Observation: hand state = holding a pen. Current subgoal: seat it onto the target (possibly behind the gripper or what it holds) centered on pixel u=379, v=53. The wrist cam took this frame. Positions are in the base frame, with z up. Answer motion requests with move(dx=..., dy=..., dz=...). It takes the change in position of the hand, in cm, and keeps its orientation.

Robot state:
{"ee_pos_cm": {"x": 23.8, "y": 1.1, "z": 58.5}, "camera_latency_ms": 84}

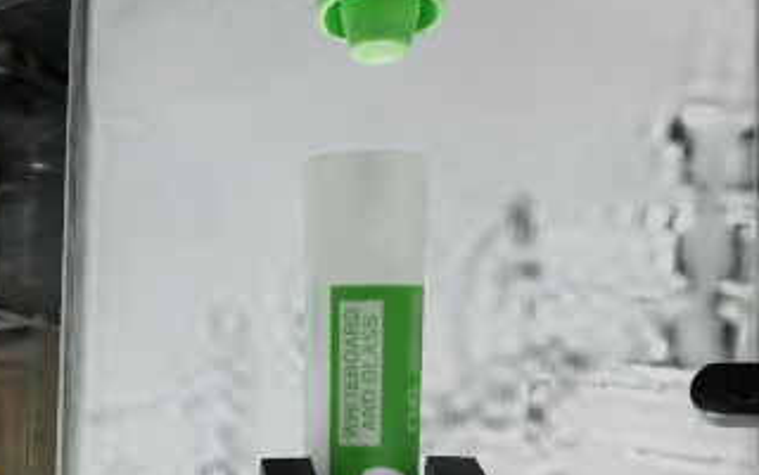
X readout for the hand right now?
23.8

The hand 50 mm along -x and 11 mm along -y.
move(dx=-5.0, dy=-1.1, dz=0.0)

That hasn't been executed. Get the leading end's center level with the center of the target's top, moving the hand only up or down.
move(dx=0.0, dy=0.0, dz=-1.6)

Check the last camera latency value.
84 ms
